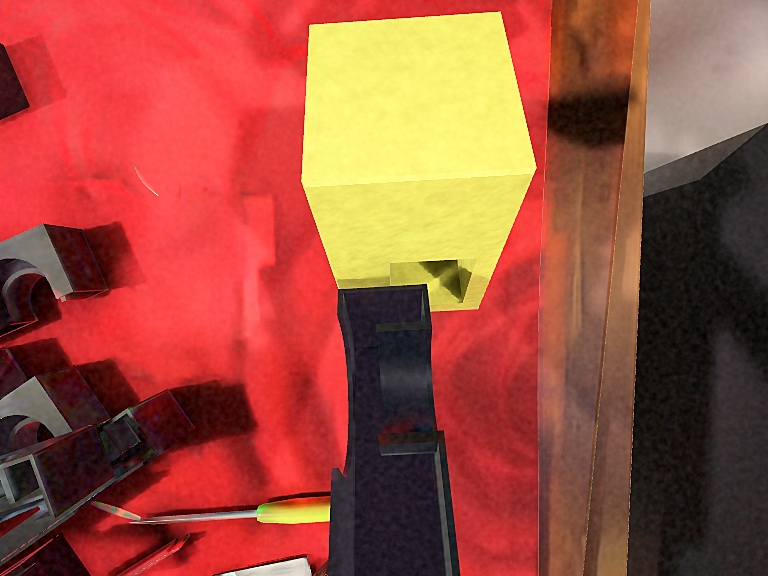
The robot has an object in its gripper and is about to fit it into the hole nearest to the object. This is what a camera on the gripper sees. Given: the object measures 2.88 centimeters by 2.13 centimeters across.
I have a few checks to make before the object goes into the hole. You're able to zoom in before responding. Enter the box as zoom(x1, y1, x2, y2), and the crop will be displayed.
zoom(180, 120, 620, 560)
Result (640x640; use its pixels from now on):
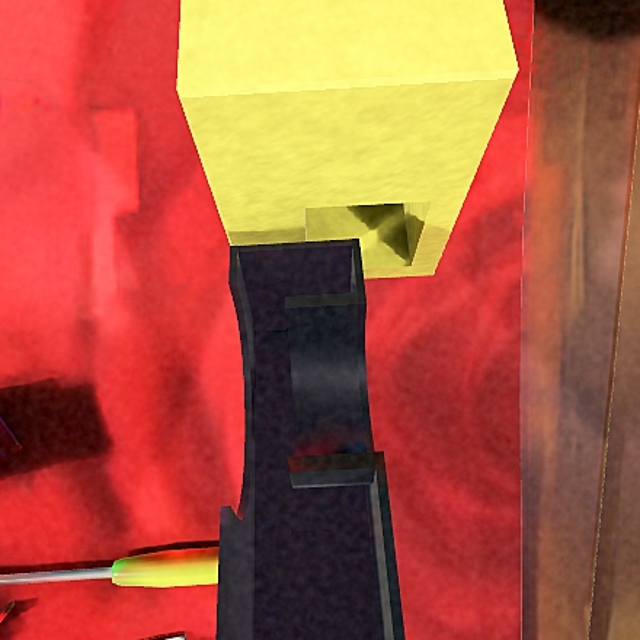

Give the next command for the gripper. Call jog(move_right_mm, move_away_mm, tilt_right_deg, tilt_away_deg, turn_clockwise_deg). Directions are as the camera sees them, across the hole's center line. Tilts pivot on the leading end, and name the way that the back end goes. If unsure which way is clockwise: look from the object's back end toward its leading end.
jog(12.7, 5.6, -1, 12, 0)

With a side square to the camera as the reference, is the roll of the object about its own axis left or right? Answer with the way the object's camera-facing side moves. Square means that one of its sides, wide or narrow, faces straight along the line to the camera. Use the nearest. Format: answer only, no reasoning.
left
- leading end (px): [299, 288]
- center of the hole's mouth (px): [363, 240]
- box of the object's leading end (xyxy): [229, 238, 359, 329]
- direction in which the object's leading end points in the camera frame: [-0.03, -0.81, 0.59]
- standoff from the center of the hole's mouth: 11 mm
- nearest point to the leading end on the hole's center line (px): [367, 294]
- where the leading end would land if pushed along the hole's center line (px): [296, 232]
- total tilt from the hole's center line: 12 deg
